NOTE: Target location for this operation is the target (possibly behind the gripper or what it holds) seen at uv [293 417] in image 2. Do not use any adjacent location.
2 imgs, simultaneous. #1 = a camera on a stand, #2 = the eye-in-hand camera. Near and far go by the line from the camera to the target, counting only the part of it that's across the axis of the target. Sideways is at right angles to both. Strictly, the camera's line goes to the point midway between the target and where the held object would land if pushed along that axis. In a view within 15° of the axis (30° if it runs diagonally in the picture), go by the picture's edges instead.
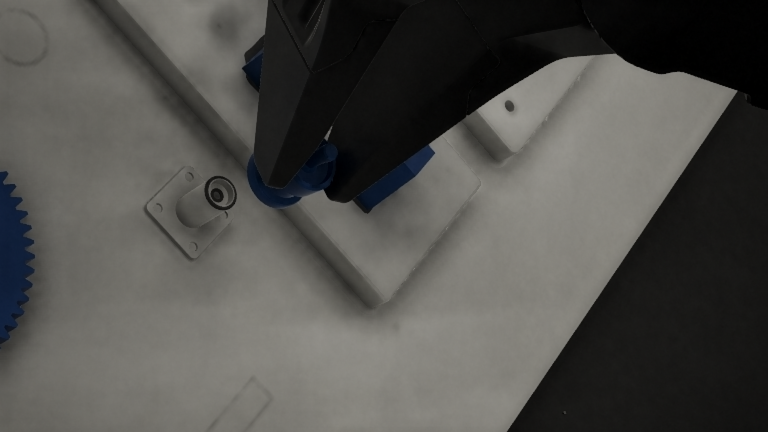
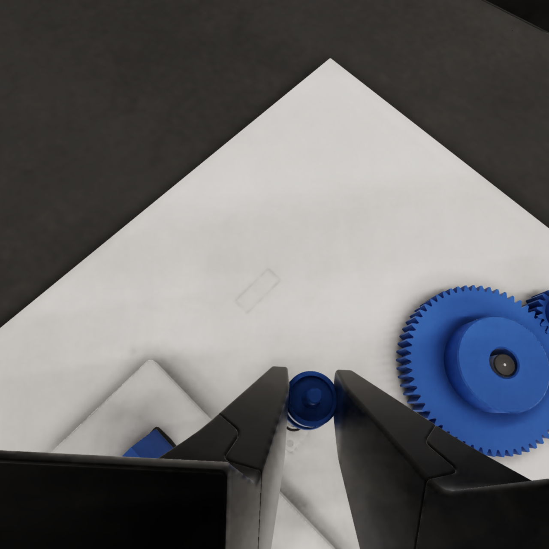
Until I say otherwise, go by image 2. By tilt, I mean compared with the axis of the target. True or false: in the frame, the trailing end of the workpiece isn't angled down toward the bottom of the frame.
True
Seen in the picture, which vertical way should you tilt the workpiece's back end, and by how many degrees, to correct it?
Down, 3°
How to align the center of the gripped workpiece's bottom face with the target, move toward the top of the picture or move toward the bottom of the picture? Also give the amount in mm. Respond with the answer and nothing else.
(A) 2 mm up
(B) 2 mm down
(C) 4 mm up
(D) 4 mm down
D
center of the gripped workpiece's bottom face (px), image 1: [273, 177]
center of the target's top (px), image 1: [221, 192]
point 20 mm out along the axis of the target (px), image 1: [264, 166]
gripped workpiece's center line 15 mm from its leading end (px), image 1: [312, 160]
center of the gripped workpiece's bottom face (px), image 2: [306, 402]
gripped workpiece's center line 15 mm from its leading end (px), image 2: [311, 398]
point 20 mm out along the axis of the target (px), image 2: [302, 418]
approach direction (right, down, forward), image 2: [-0.07, 0.31, 0.95]
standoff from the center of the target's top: 25 mm
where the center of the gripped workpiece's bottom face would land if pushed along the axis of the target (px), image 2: [295, 404]
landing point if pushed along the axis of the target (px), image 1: [219, 209]
